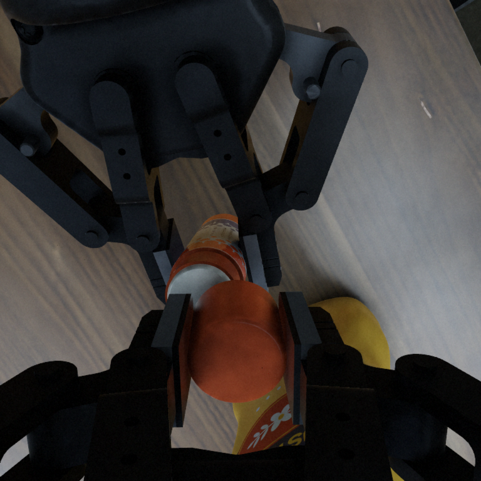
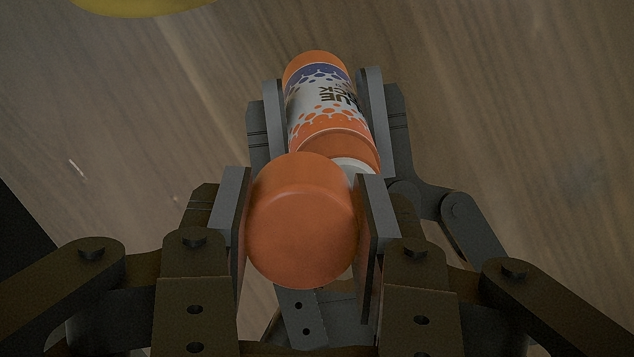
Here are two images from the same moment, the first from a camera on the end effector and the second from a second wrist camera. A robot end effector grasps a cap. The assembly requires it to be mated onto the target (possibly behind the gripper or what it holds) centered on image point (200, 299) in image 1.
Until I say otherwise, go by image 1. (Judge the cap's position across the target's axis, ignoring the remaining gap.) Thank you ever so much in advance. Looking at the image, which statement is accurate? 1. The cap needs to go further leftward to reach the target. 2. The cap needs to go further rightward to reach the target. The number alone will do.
1

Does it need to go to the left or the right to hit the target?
left

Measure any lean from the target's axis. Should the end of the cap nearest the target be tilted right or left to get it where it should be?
right

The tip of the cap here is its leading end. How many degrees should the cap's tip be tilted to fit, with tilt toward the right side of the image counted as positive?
6°

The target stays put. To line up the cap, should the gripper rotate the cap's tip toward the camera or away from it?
Rotate the tip 6° away from the camera.

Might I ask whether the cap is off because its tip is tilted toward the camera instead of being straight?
Yes
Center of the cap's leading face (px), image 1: x=236, y=319
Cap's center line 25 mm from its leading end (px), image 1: x=237, y=363
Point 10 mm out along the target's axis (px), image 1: x=195, y=309
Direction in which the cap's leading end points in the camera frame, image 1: [-0.02, -0.33, 0.94]
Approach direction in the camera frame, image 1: [0.06, -0.20, 0.98]
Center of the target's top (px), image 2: x=342, y=197
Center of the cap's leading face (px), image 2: x=301, y=200
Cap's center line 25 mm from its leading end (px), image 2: x=301, y=241
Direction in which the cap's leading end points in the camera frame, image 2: [-0.02, -0.35, 0.94]
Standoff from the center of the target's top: 8.6 mm
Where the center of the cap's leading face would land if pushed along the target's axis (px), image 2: x=299, y=184
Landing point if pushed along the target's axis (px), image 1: x=237, y=310

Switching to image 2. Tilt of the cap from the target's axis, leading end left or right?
Right
